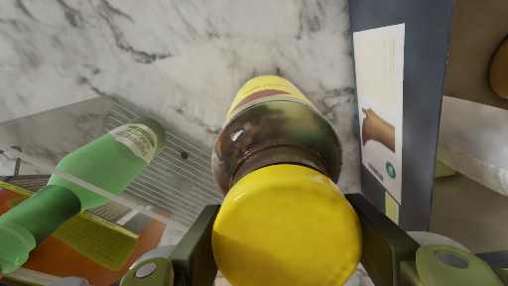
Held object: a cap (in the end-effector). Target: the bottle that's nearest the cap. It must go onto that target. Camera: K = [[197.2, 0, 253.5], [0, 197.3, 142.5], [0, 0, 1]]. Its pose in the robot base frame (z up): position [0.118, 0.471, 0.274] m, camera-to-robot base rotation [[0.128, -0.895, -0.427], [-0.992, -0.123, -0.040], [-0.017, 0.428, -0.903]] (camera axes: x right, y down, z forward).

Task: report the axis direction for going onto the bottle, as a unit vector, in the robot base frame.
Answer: [0.00, 0.00, -1.00]

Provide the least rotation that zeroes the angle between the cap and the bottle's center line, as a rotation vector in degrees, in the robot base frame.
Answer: [3, -10, 0]

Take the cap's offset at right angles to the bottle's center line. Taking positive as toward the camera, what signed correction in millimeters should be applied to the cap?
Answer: +3.1 mm

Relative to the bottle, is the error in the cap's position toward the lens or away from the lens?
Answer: Away from the lens

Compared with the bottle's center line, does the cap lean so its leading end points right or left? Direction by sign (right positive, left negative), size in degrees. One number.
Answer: 0

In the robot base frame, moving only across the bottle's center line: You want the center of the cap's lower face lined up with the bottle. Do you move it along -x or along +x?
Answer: +x

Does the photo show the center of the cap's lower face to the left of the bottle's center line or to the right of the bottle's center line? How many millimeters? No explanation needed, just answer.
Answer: left, 0.9 mm

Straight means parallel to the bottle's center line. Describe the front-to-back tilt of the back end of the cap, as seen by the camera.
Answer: Leaning toward the camera

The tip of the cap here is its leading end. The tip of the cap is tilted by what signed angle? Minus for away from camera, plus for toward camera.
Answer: -10°

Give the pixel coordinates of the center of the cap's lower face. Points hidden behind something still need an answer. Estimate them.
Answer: (282, 224)

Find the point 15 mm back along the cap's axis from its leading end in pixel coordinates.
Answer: (286, 251)

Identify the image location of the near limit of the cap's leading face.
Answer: (273, 163)

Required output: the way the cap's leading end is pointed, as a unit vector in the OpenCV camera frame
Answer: [0.05, -0.26, 0.96]

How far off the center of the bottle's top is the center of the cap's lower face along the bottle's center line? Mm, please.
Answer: 6.5 mm

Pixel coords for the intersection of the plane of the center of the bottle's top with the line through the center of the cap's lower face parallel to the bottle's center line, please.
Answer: (281, 213)

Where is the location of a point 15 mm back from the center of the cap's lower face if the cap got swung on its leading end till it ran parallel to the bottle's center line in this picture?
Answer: (287, 256)

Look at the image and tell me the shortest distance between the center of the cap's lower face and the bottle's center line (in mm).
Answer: 3.3 mm
